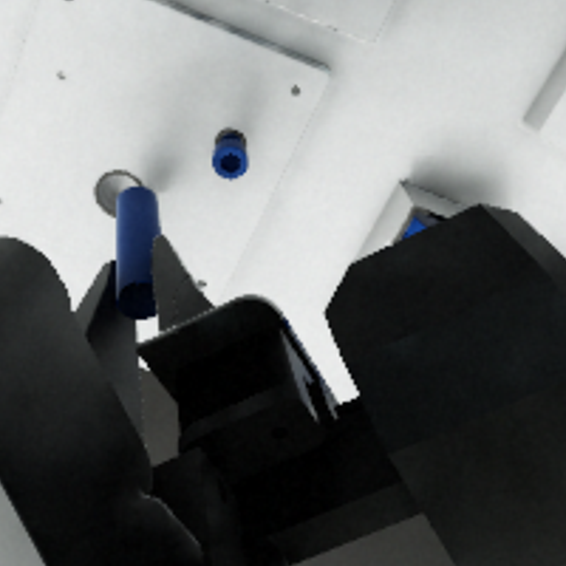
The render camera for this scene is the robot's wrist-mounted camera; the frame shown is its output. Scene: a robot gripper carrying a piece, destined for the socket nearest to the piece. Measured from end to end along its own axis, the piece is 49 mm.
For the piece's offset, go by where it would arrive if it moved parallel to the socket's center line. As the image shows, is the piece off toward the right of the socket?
Yes
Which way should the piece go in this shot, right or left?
It should go left.
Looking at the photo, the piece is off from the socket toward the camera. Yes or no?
Yes
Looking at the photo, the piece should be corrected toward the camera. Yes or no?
No
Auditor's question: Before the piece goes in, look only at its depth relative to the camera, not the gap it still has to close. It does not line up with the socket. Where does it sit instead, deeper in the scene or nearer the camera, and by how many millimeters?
Nearer the camera, 4.7 mm
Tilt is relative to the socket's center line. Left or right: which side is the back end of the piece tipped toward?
Right
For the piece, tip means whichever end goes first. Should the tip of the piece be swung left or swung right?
It should be swung right.
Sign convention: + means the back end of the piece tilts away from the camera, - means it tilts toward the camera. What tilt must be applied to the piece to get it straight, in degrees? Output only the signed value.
-5
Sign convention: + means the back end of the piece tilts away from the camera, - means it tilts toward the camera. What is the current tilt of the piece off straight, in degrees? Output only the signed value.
+5
